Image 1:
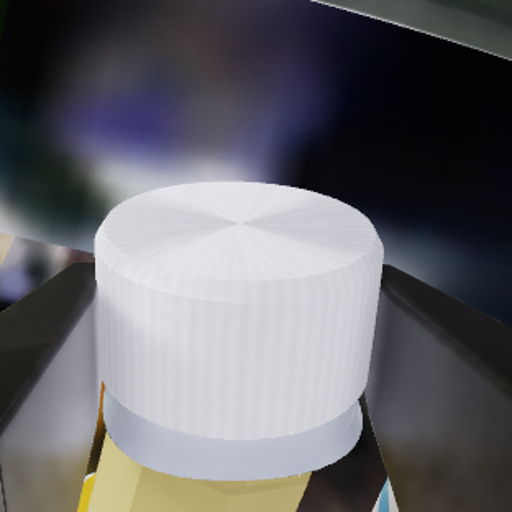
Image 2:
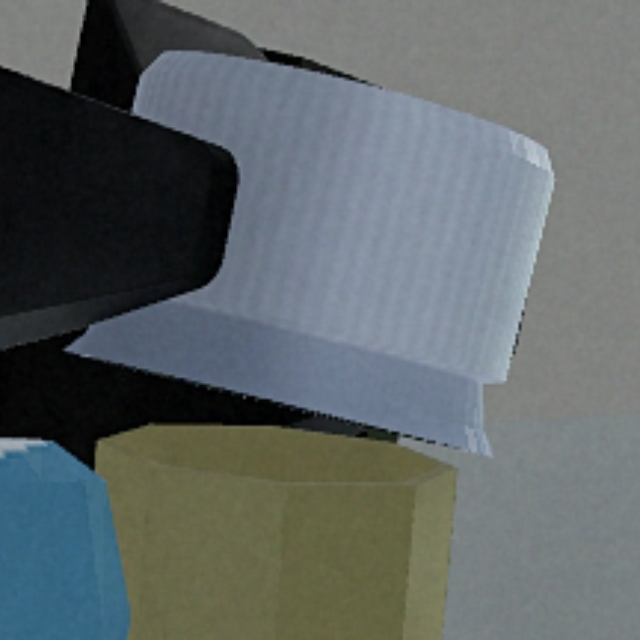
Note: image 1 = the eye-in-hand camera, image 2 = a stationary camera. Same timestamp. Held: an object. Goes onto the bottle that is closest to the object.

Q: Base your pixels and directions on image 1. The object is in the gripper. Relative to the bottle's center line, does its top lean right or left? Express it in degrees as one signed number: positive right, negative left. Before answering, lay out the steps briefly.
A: Bottom at (231, 399)
20 mm back along its center line: (238, 269)
If it were straight, that would be at (271, 273)
The difference has a component of 33.3 px left
At about 7.72 px/mm, that's 33.3 / 7.72 = 4.3 mm
Its top leans asin(4.3 / 20) = 12° that way, so its bottom points right
=> -12
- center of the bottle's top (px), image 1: (221, 423)
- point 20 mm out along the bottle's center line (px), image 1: (260, 302)
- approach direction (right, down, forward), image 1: [-0.21, 0.91, 0.37]
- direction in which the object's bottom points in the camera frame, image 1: [0.01, 0.93, 0.36]
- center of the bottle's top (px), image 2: (278, 453)
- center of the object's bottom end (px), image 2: (280, 404)
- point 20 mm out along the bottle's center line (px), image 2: (296, 223)
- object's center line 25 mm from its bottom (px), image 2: (349, 121)
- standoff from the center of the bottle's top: 4.3 mm
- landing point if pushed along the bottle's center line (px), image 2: (276, 454)
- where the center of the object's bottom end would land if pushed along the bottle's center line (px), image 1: (223, 423)

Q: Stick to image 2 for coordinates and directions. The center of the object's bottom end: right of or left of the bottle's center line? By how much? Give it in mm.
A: left, 0.1 mm
